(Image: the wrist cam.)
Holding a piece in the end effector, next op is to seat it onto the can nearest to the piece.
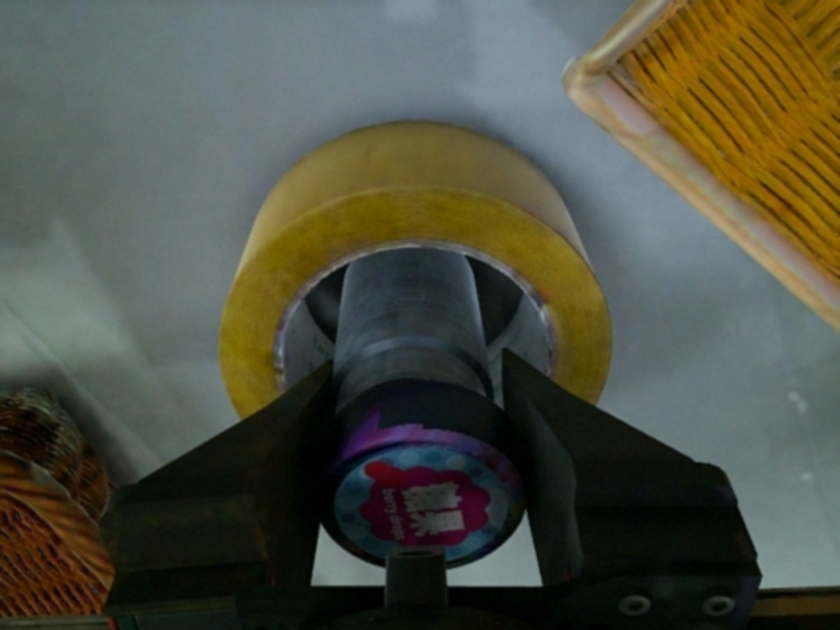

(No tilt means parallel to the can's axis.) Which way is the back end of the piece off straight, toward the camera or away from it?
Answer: Away from the camera, by 2°.
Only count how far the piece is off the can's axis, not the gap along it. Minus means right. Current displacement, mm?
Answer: -1.9 mm
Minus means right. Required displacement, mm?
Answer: 1.9 mm
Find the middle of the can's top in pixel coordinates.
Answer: [412, 440]
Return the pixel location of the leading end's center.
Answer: [420, 455]
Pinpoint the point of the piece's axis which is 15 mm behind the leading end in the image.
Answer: [421, 502]
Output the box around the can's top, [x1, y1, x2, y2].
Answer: [334, 378, 491, 496]
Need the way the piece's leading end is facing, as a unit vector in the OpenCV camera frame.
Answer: [-0.01, -0.58, 0.82]
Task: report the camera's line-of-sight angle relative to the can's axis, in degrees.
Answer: 42°
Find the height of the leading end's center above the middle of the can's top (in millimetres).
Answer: 5.4 mm
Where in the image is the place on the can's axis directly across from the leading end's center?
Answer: [412, 455]
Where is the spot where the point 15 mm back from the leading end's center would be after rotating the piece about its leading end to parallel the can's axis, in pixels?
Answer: [421, 500]
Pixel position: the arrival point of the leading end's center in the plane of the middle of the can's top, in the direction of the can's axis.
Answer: [419, 440]
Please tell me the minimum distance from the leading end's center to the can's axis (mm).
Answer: 1.9 mm
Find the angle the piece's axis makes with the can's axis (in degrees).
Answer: 2°
